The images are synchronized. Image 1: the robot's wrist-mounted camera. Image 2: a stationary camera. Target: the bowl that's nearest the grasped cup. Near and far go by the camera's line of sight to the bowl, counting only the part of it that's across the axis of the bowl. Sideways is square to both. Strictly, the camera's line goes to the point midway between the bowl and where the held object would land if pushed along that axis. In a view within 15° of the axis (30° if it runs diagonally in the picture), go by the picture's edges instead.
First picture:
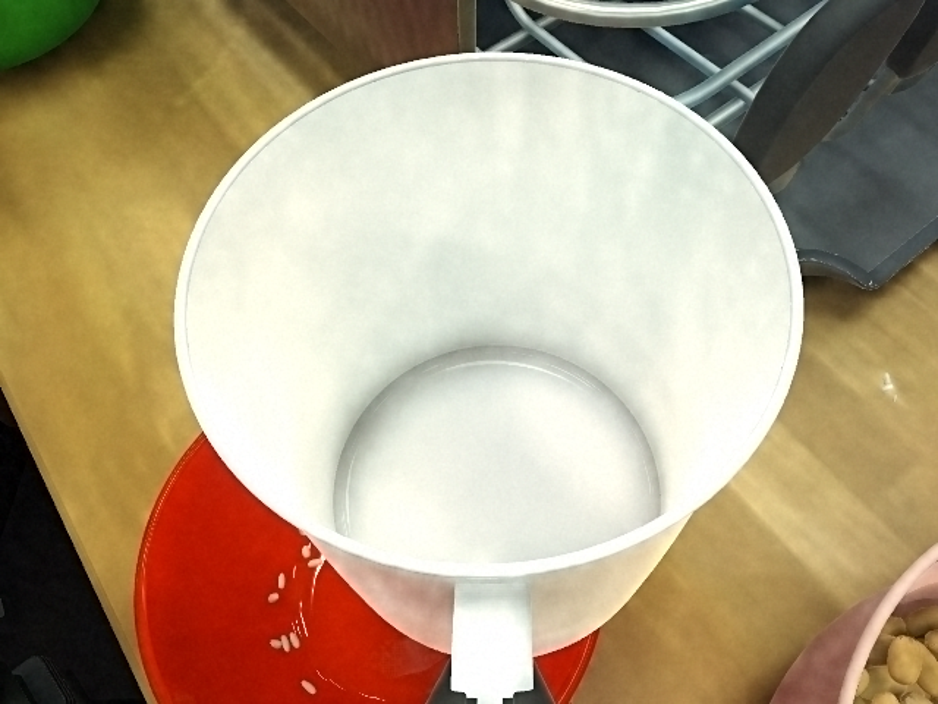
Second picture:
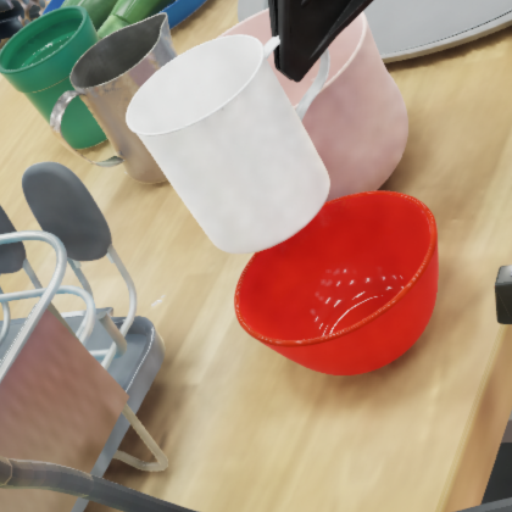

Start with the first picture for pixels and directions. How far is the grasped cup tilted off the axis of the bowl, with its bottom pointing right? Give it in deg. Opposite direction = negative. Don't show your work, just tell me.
-1
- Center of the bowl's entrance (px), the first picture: (369, 554)
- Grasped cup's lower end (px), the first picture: (495, 490)
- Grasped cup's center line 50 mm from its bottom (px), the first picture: (489, 380)
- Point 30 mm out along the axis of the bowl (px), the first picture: (343, 516)
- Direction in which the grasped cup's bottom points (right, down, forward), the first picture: [0.05, 0.49, 0.87]
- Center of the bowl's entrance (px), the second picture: (333, 264)
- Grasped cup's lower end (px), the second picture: (272, 210)
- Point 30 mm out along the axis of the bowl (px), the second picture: (308, 219)
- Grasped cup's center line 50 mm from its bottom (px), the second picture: (224, 133)
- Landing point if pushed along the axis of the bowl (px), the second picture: (295, 250)
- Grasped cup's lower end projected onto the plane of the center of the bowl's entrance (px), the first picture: (499, 529)
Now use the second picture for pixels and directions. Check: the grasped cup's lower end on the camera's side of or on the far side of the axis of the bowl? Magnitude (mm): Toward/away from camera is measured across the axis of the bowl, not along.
Far side, 28.6 mm
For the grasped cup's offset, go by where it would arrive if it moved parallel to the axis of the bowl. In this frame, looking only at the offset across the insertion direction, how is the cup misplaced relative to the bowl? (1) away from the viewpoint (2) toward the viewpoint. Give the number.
1
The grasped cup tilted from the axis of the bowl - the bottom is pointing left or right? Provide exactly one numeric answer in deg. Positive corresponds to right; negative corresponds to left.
0
